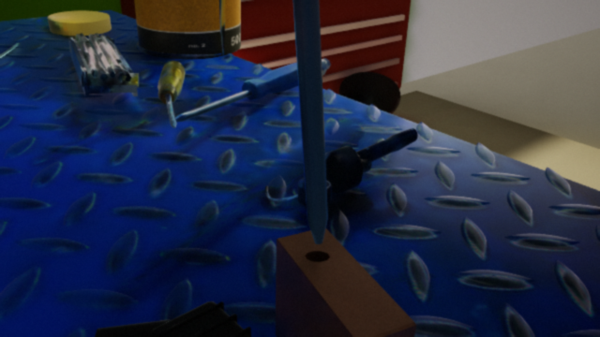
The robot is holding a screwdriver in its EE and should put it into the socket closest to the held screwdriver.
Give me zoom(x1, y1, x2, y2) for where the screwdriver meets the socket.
zoom(270, 180, 370, 280)
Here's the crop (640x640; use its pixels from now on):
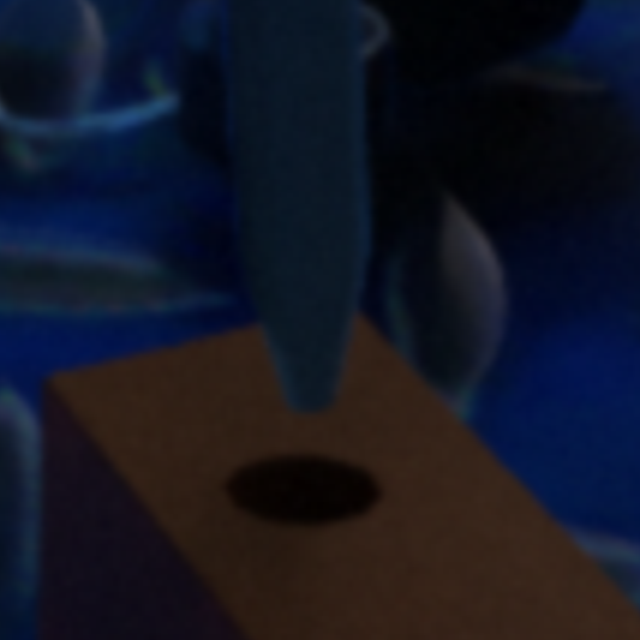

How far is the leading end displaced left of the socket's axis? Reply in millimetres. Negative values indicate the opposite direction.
-0.2

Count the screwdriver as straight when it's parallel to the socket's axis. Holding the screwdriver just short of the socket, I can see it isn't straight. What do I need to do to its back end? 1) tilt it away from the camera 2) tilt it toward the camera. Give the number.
1

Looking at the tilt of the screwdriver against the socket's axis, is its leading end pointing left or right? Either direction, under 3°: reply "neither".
Right

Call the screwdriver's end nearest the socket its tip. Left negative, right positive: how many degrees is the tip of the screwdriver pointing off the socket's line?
5.8°

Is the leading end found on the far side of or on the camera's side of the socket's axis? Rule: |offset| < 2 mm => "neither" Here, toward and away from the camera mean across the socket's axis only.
neither
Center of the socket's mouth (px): (302, 489)
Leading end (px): (312, 402)
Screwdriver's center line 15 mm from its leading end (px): (292, 135)
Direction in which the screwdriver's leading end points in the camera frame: [0.08, 0.86, 0.51]
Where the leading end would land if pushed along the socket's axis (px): (307, 490)
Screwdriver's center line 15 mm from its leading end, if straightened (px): (327, 122)
